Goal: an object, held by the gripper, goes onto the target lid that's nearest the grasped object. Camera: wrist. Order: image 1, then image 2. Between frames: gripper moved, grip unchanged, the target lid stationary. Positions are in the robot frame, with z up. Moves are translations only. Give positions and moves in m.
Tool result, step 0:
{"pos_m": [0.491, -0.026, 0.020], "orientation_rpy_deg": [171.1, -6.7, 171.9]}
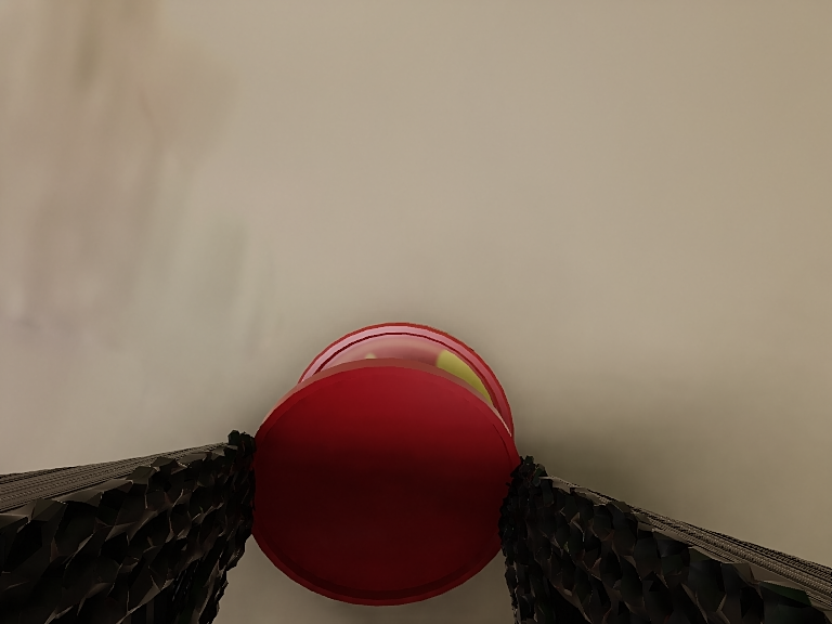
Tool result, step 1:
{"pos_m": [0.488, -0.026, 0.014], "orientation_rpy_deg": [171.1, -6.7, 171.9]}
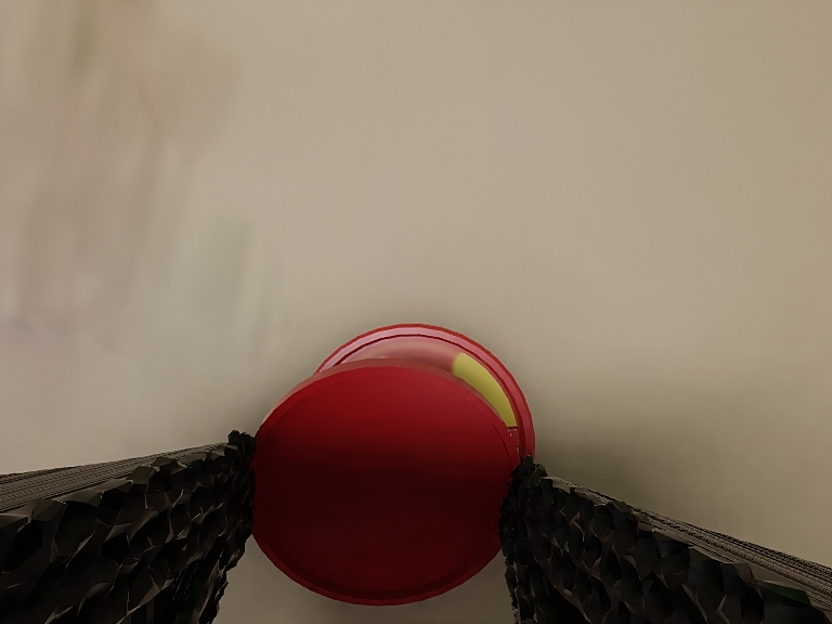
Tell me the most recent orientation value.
[171.1, -6.7, 171.9]
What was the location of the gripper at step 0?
[0.491, -0.026, 0.020]
